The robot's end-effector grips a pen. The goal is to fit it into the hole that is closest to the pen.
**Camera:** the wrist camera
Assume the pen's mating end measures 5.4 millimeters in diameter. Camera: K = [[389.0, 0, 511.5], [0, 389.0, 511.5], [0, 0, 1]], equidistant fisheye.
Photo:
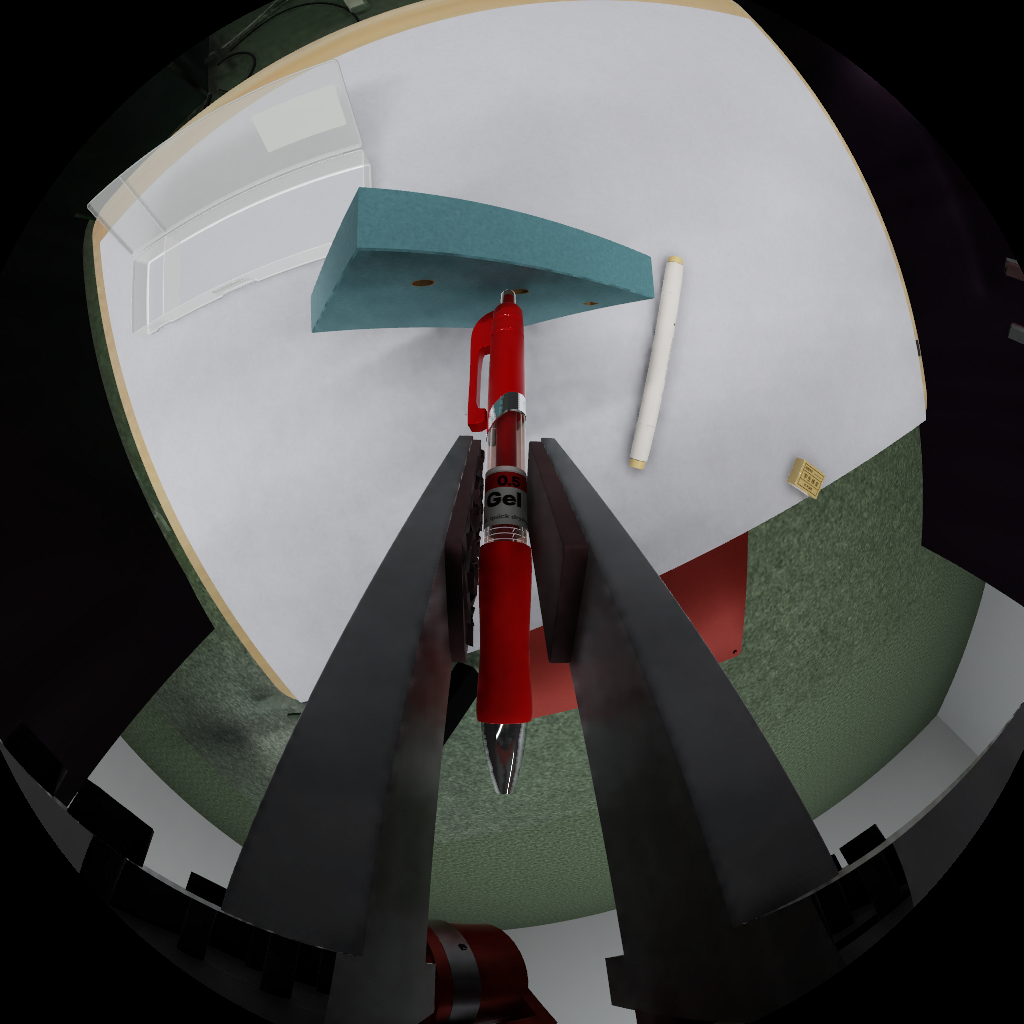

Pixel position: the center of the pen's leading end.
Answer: [508, 293]
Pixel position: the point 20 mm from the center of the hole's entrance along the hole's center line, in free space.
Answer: [521, 341]
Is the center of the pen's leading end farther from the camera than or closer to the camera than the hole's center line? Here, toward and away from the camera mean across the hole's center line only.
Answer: Closer
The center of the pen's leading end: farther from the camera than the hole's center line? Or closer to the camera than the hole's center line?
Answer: Closer
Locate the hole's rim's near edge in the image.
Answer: [518, 289]
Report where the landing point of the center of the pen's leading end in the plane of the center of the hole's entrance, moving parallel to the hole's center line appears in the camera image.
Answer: [508, 289]
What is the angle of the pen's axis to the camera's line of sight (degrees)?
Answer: 34°
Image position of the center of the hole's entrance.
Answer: [518, 291]
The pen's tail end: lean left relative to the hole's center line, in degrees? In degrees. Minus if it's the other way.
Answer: 1
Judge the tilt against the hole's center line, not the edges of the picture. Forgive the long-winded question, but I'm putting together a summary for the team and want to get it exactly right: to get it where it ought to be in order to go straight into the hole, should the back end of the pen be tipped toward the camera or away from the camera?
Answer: Away
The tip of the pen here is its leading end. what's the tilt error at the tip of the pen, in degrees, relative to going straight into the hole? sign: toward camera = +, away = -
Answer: -41°
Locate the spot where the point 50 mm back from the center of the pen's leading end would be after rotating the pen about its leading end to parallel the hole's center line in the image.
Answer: [515, 425]
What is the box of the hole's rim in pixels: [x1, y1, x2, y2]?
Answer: [509, 289, 528, 293]
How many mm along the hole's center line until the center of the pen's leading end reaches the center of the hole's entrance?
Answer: 1.6 mm
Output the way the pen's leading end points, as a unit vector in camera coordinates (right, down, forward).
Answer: [0.00, -0.92, 0.40]
